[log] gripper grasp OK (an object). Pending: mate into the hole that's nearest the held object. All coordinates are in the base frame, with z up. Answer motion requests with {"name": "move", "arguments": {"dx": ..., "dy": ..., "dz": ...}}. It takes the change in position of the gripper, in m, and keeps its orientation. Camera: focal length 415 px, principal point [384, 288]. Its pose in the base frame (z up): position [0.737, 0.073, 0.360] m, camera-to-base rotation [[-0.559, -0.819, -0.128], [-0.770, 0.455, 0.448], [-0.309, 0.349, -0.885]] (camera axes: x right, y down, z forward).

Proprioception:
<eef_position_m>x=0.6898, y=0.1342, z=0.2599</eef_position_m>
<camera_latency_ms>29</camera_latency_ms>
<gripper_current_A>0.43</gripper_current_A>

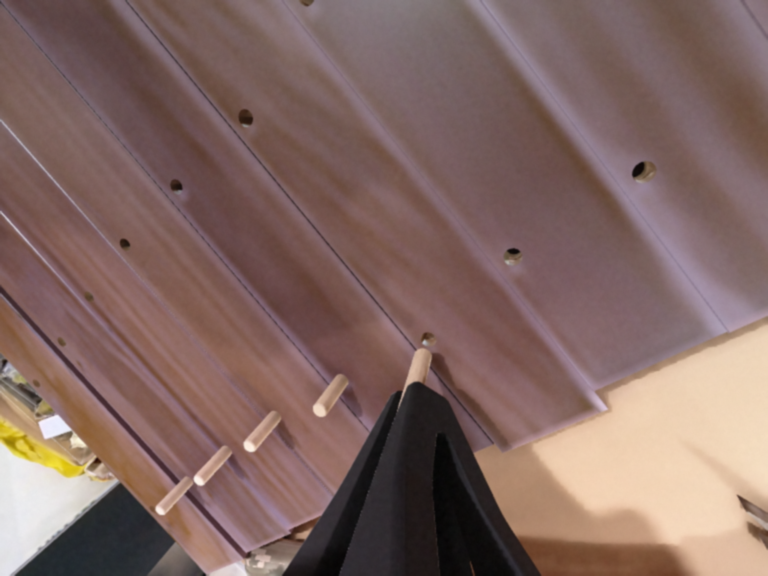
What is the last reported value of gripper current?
0.43 A
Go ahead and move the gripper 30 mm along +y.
{"name": "move", "arguments": {"dx": 0.0000, "dy": 0.0300, "dz": 0.0000}}
